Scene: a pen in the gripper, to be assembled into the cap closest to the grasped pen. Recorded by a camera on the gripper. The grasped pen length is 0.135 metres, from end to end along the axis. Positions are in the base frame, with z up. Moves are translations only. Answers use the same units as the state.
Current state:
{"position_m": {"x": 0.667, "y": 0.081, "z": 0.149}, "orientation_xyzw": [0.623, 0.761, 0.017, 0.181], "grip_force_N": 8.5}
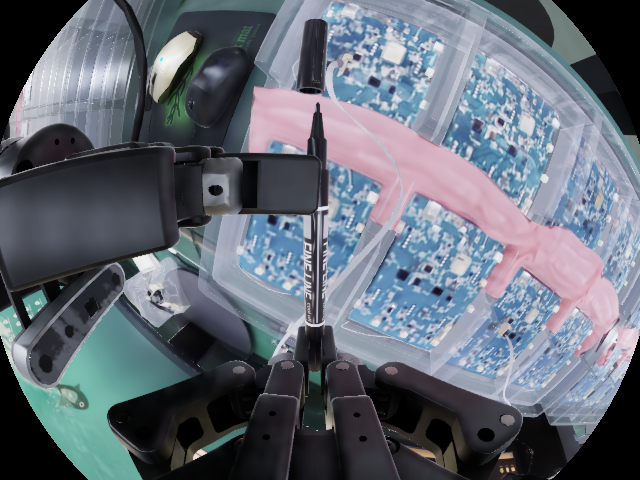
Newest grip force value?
8.5 N
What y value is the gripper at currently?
0.081
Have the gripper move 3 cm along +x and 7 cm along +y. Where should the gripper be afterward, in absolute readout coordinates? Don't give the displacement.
{"x": 0.697, "y": 0.151, "z": 0.149}
